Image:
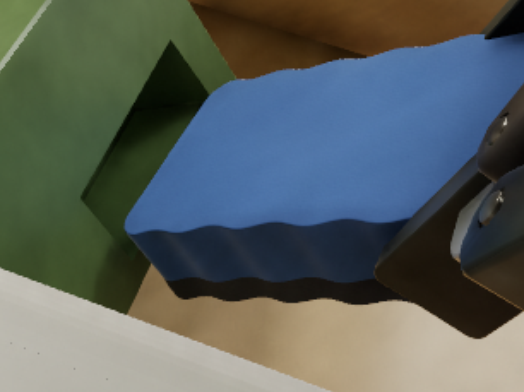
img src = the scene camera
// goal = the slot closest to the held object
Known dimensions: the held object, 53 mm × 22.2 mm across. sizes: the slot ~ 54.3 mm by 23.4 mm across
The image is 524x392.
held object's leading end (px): (192, 184)
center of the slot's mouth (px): (153, 143)
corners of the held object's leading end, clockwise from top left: (212, 88), (256, 151), (171, 291), (117, 226)
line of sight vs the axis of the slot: 51°
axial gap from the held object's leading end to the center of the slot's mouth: 11 mm
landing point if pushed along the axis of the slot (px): (158, 186)
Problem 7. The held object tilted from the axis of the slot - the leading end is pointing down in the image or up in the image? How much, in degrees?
down, 1°
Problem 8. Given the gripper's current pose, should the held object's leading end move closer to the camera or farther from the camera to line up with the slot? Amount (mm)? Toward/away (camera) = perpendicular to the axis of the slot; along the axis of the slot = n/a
closer, 1 mm
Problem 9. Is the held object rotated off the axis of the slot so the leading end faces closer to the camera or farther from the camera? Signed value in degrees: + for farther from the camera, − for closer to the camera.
8
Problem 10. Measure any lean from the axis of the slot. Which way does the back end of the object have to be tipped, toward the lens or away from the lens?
Away from the lens
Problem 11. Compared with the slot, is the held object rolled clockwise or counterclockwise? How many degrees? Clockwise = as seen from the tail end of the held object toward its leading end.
clockwise, 4°
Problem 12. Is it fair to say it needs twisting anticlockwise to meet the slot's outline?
Yes
